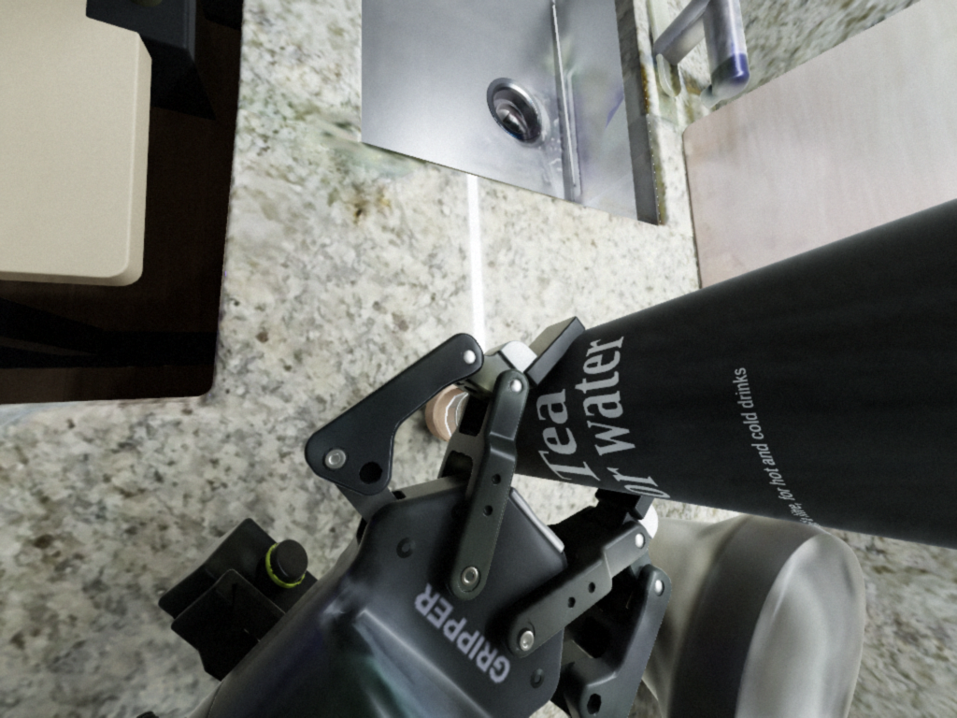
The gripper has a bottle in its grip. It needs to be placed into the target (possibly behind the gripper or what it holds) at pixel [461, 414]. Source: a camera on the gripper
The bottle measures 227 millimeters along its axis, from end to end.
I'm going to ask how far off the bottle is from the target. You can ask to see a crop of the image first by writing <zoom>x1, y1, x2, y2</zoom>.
<zoom>360, 330, 630, 600</zoom>
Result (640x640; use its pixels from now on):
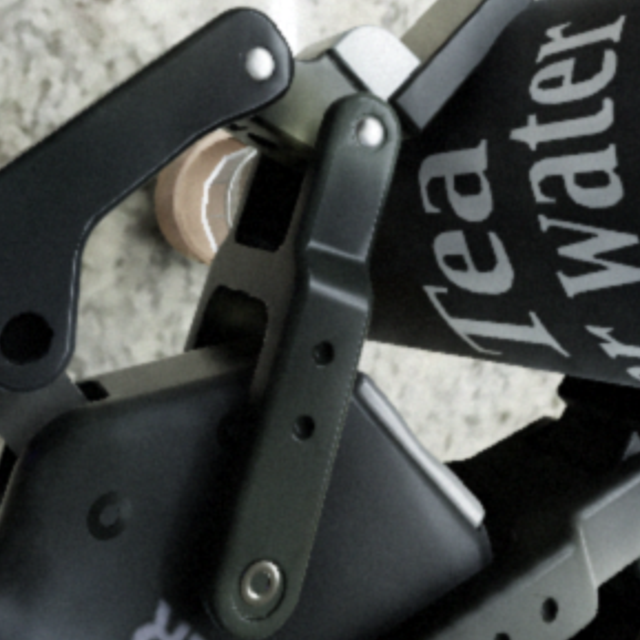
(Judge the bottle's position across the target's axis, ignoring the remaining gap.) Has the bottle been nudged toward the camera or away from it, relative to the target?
Away from it
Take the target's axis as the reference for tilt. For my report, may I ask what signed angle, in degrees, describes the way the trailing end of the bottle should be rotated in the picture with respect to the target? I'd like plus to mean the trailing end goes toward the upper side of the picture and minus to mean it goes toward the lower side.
-5.6°
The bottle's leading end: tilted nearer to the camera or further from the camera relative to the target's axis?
Nearer
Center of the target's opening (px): (241, 199)
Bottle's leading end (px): (259, 209)
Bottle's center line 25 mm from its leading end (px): (300, 205)
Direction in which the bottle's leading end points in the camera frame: [-0.50, 0.20, 0.84]
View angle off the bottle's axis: 28.7°
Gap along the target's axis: 9.1 mm
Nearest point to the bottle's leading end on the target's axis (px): (251, 200)
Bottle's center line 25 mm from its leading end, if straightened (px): (293, 213)
